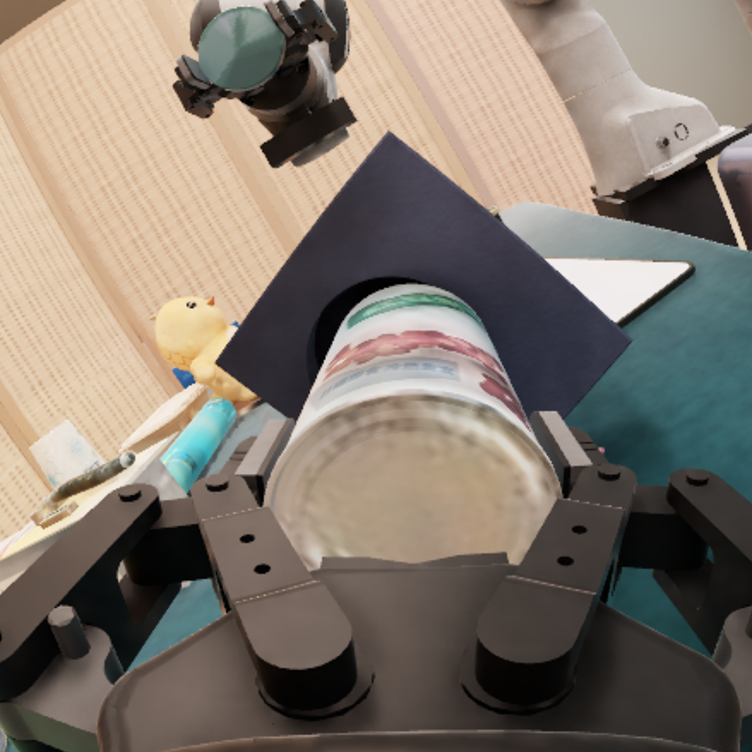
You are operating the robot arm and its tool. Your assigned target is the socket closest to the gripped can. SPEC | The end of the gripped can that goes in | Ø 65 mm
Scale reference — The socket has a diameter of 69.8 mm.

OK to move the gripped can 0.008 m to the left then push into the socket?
Yes. It's already straight, so go ahead.

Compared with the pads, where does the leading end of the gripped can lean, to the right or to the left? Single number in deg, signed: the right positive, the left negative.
0

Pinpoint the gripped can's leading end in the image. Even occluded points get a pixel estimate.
[412, 363]

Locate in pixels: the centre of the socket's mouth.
[391, 362]

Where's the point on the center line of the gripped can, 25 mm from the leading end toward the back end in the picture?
[412, 385]

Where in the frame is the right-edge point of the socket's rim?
[477, 362]

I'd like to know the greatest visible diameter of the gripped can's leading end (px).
160

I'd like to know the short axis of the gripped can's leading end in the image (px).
151

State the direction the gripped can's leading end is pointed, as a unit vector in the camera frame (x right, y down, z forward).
[-0.02, -0.28, 0.96]

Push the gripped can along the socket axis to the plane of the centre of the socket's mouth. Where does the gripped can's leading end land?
[412, 362]
